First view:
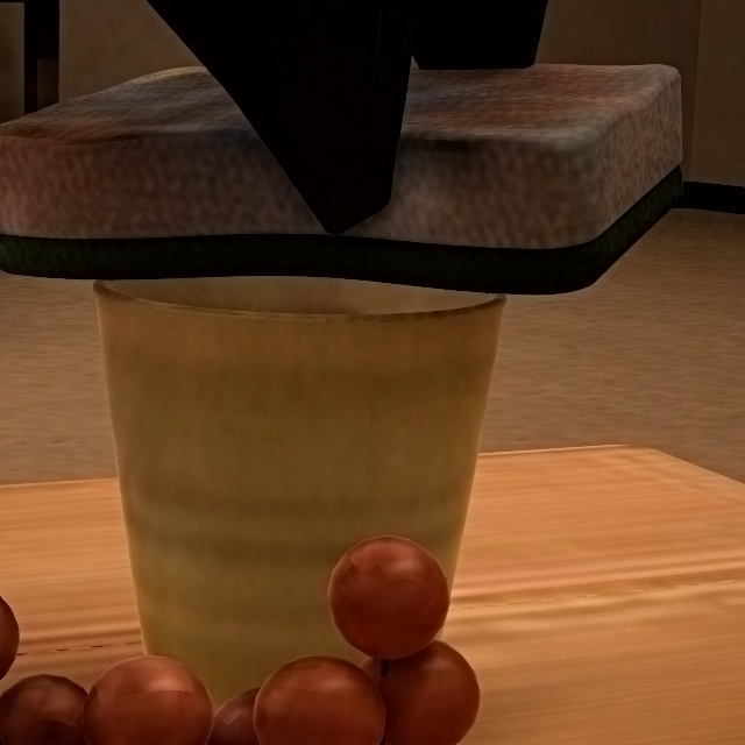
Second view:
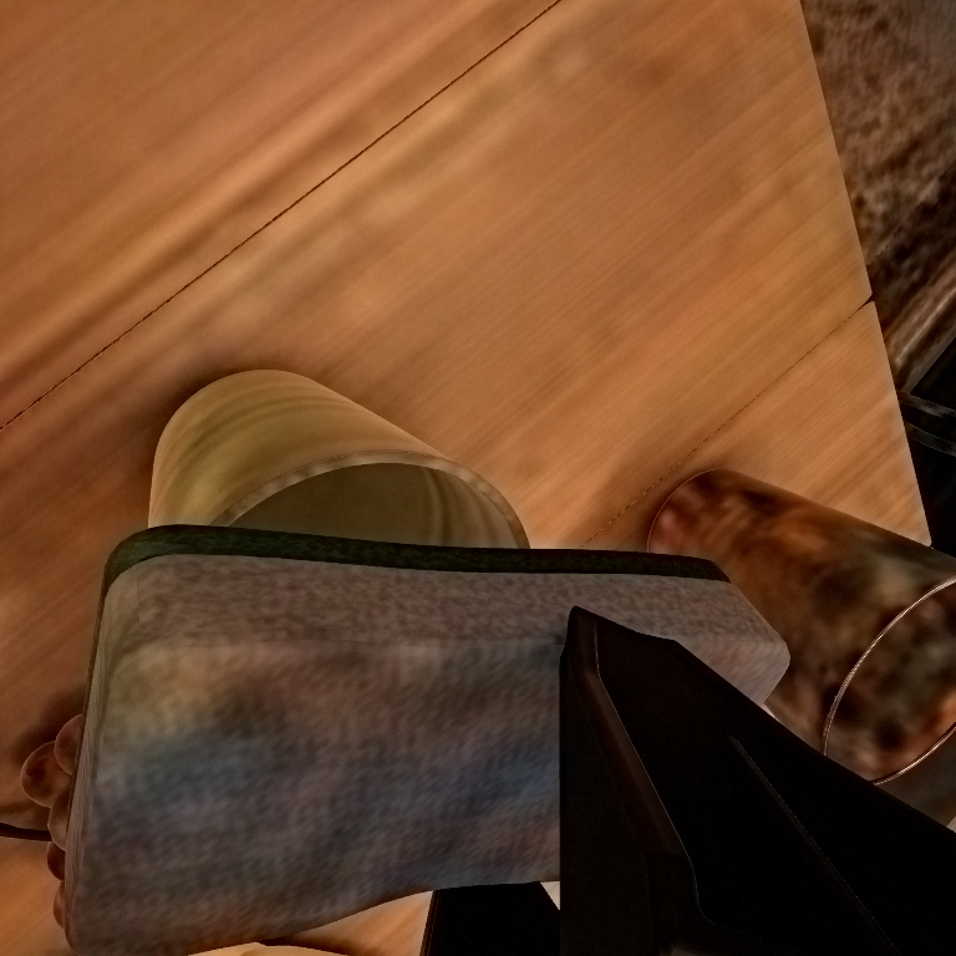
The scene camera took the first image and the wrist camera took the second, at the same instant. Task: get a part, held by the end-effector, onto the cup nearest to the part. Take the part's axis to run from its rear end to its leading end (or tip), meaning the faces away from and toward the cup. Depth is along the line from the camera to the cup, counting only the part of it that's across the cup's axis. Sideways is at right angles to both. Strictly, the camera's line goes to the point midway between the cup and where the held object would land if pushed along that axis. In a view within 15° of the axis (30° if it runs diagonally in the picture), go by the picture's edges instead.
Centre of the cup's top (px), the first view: (300, 284)
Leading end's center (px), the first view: (340, 235)
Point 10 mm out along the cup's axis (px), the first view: (302, 231)
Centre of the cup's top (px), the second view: (359, 638)
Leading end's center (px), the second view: (420, 684)
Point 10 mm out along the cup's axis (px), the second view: (377, 670)
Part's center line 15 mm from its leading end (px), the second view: (446, 749)
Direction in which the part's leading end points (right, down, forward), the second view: [-0.35, -0.56, 0.75]
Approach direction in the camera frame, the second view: [-0.44, -0.42, 0.79]
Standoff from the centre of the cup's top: 10.2 mm
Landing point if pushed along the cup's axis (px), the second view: (400, 652)
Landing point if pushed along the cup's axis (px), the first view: (338, 291)
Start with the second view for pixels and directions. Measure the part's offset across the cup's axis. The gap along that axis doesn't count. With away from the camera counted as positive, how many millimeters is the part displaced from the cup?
8.7 mm
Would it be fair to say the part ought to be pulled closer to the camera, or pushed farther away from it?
pulled
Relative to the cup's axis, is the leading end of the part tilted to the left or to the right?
Right
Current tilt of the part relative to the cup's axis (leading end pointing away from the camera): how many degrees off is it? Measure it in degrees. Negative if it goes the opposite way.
-6
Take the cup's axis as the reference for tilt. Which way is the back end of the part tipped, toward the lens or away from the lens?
Away from the lens
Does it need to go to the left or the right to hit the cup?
left
